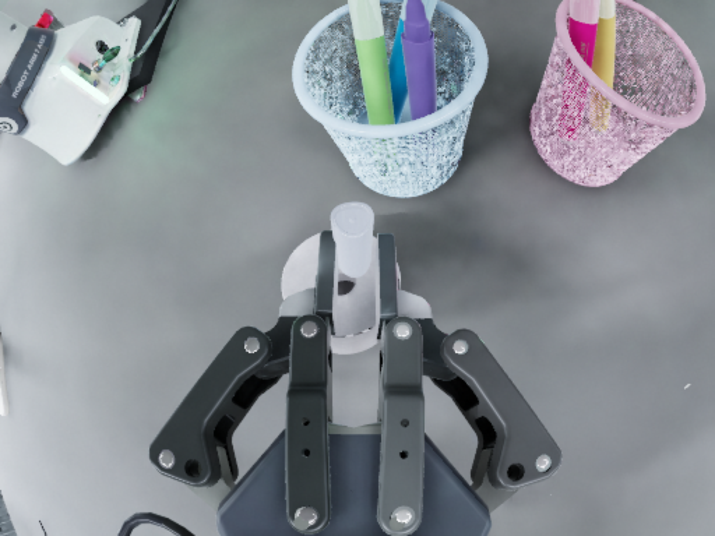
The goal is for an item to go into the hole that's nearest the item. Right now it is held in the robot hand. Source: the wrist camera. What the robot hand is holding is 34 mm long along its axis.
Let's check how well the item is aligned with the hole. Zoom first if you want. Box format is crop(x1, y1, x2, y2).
crop(310, 190, 450, 330)
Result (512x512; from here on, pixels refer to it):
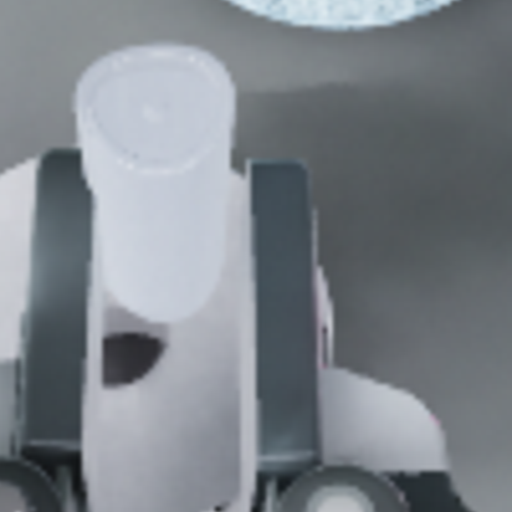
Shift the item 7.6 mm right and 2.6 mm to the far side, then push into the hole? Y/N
No. That move goes the wrong way. Shift the item 7.6 mm left and 2.6 mm to the far side. Then push it straight in.
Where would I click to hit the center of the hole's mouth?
(110, 325)
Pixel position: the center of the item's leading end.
(161, 263)
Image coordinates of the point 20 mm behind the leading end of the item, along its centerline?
(158, 178)
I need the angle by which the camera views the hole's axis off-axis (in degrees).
25 deg
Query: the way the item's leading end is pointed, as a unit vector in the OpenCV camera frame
[0.01, 0.43, 0.90]
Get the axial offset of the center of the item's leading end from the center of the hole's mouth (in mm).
20.7 mm
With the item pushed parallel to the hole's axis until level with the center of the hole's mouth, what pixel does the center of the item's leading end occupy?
(168, 334)
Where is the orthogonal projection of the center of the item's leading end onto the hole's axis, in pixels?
(96, 253)
